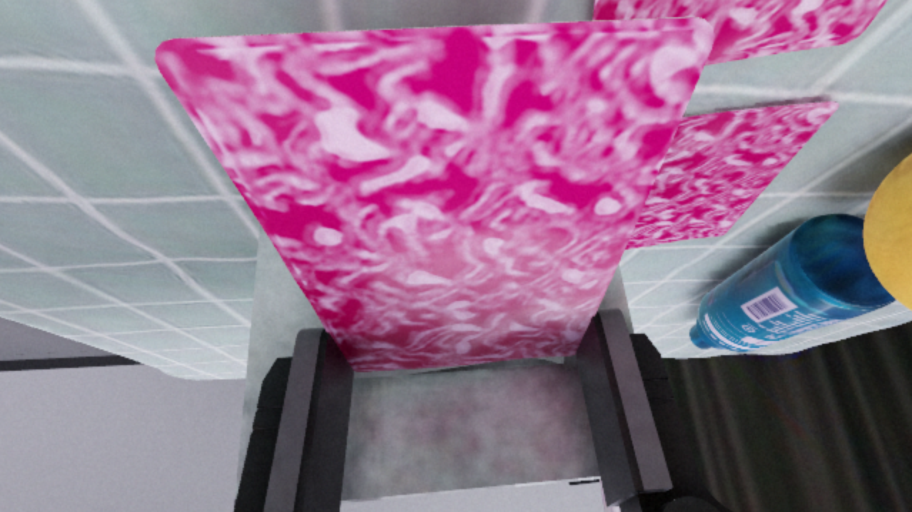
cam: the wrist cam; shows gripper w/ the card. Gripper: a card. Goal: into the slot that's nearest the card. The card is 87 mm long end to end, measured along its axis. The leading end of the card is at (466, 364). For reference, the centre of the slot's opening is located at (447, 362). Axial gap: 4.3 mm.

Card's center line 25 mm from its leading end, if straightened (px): (447, 347)
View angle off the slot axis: 14°
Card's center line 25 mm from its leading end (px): (462, 320)
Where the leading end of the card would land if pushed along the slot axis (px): (468, 366)
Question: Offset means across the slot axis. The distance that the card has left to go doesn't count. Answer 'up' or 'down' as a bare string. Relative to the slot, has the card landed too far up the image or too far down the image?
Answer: down
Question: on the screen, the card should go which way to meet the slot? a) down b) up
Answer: b
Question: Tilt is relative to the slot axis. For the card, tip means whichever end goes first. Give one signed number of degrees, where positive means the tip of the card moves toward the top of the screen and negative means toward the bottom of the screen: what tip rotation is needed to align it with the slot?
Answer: 13
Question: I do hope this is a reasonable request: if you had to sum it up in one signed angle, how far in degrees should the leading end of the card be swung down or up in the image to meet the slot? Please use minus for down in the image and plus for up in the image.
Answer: +13°
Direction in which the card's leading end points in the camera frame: [0.00, 0.56, 0.83]
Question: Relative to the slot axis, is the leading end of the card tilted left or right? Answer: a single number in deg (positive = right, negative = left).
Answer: -7
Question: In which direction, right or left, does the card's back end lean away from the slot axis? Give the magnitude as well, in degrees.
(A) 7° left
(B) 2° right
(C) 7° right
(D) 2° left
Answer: C
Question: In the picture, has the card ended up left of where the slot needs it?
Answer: No
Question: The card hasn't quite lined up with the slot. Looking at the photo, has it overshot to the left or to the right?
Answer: It has overshot to the right.
